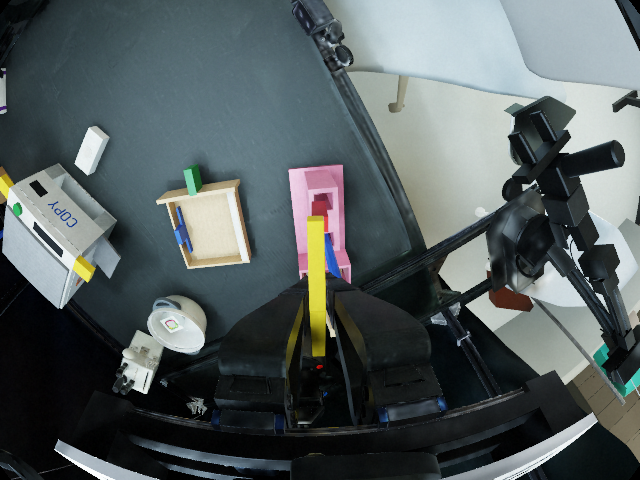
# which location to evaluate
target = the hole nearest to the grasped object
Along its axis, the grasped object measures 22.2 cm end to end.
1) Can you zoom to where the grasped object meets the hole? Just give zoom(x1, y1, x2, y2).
zoom(270, 150, 370, 250)
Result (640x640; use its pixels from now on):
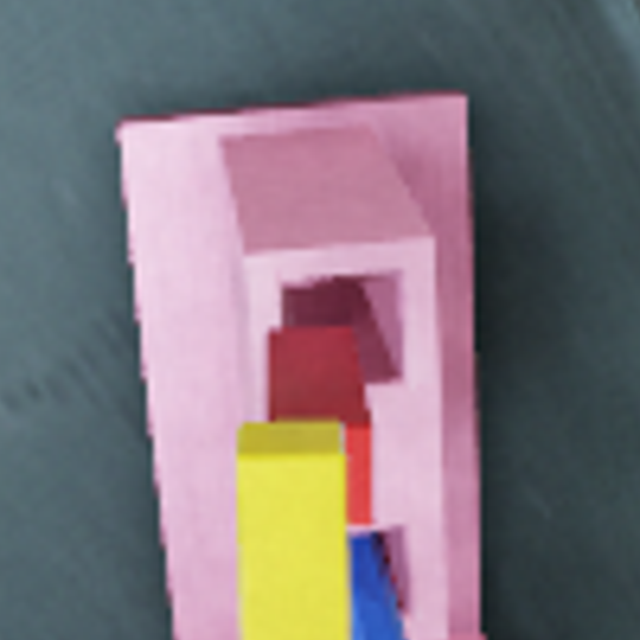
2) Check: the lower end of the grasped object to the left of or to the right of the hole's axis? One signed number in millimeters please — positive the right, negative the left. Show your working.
Leading end at (310, 369), hole at (345, 335)
Gap along the axis ≈ 15.1 mm
Pushed straight in, it lands at (301, 338)
Its miss has a component of 42.8 px to the left
Scale that way ≈ 5.55 px/mm
Offset = 42.8 / 5.55 = 7.7 mm
Answer: -7.7
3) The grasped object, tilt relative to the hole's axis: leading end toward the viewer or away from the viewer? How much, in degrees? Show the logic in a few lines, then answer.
If it were straight, the grasped object would be seen about 23° from end-on
It's seen about 15° from end-on
Its back end leans 23 - 15 = 8° toward the viewer, so its leading end points away from the viewer
Answer: away, 8°
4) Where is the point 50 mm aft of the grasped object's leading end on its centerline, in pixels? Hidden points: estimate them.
(318, 456)
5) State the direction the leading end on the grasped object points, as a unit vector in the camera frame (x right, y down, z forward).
[-0.03, -0.37, 0.93]
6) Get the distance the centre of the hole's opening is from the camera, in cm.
31.2 cm
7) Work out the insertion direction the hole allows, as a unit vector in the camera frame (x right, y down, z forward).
[-0.11, -0.48, 0.87]
